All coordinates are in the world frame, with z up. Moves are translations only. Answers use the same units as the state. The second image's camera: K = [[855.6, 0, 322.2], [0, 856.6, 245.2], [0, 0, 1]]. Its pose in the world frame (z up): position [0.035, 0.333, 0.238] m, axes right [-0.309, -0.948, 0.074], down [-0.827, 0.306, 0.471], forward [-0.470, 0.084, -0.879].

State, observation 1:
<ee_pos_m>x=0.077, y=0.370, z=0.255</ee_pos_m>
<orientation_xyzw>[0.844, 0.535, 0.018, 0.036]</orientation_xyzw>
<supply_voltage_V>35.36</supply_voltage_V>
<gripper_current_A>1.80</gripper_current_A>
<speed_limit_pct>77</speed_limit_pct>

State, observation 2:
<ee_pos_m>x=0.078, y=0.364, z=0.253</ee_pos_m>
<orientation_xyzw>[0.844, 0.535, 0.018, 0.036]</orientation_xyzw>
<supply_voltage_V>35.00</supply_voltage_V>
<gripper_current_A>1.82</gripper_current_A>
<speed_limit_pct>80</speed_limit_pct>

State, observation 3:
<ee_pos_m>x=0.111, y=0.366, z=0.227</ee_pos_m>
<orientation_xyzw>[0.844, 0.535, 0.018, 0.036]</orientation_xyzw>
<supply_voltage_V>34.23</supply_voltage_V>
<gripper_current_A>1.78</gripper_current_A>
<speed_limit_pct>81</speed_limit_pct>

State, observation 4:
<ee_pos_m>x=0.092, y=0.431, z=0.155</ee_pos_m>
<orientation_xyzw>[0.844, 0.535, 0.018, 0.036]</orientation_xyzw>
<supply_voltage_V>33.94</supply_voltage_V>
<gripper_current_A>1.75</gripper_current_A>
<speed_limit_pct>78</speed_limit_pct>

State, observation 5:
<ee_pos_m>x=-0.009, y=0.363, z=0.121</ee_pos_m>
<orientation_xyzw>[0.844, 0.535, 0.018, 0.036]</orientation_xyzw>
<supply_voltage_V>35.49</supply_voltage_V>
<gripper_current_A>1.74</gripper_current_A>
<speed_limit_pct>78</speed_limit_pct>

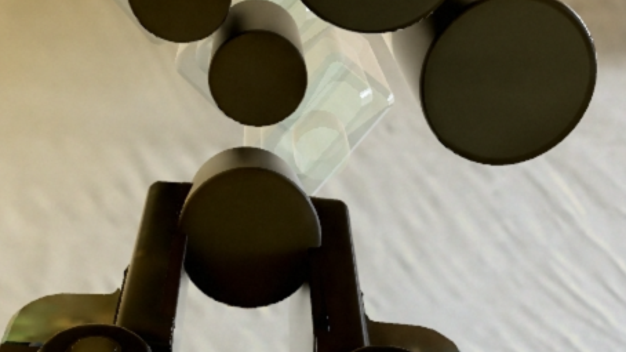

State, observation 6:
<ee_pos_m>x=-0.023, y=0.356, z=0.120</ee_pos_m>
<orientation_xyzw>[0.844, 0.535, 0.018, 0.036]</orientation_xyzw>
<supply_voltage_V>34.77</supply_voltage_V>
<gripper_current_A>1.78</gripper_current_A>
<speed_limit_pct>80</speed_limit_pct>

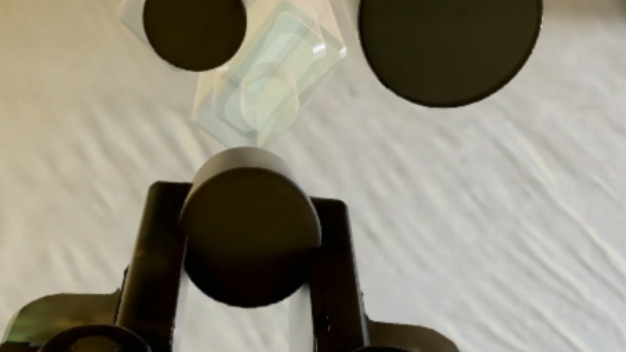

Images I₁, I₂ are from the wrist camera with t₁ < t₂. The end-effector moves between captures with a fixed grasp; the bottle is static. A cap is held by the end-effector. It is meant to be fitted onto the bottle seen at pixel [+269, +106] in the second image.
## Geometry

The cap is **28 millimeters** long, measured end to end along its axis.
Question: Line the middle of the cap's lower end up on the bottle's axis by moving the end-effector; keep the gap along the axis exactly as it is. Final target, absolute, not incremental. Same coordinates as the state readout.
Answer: x=-0.024, y=0.351, z=0.120
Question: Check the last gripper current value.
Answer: 1.78 A
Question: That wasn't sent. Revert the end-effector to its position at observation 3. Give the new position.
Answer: x=0.111, y=0.366, z=0.227
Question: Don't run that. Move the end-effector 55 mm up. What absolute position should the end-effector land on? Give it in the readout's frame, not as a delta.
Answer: x=-0.023, y=0.356, z=0.175
